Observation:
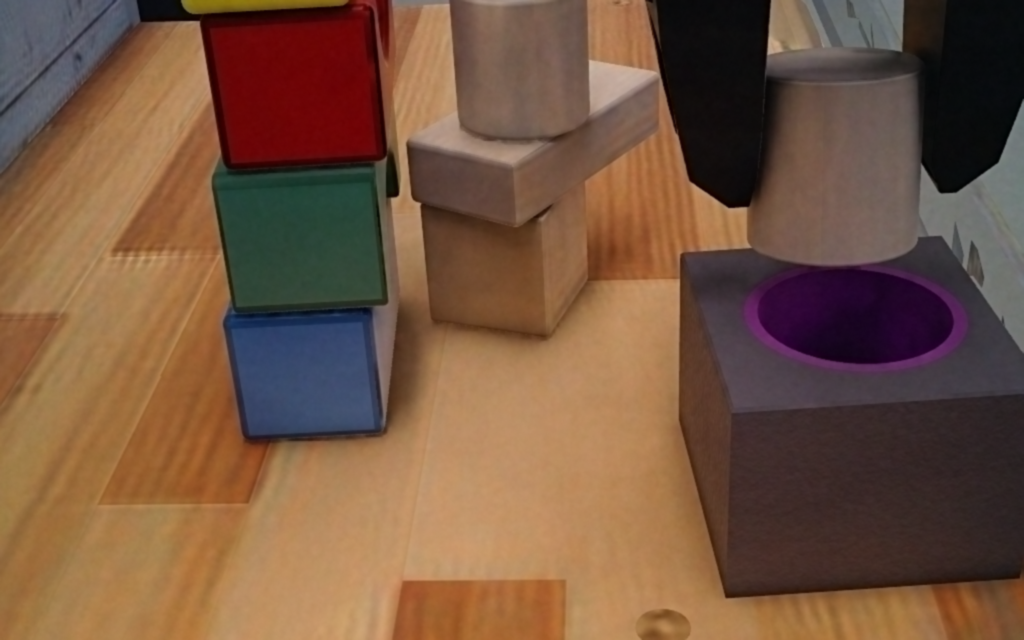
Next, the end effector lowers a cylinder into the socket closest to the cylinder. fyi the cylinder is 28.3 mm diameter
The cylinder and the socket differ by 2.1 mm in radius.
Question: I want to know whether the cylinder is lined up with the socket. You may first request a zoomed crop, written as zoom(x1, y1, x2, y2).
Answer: zoom(534, 0, 1024, 490)
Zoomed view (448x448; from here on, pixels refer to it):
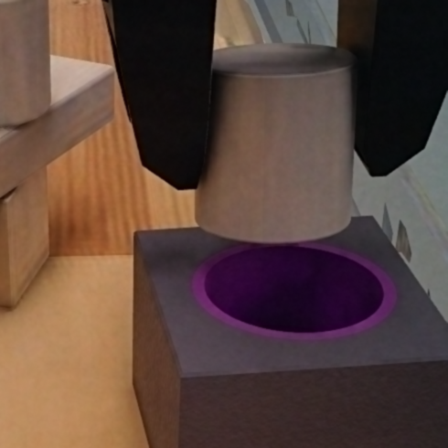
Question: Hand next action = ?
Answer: Swing the cylinder's upper end 2° right and 8° to the near side, pivoting on its lower end. Shift the cylinder 4.7 mm right and 5.7 mm to the near side. Then guide it straight in.
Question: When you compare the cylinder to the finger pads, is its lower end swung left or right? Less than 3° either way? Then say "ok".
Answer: ok
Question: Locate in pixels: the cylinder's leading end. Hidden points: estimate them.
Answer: x=271, y=219
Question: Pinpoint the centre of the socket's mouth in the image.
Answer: x=292, y=286
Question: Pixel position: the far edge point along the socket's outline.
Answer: x=294, y=246
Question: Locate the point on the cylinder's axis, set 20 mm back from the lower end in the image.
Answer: x=274, y=114
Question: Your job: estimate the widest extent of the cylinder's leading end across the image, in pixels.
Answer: 156
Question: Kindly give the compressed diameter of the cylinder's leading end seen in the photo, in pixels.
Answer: 48
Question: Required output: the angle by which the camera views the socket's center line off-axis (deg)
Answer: 61
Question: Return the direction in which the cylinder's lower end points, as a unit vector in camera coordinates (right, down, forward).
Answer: [0.06, 0.93, 0.36]
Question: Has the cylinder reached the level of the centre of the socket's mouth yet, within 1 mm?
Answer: No
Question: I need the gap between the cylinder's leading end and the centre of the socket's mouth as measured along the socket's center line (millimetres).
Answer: 10.8
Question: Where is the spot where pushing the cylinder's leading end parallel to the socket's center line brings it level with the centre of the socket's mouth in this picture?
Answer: x=268, y=270
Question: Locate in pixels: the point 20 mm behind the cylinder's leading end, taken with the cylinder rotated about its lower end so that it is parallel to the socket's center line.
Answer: x=278, y=119
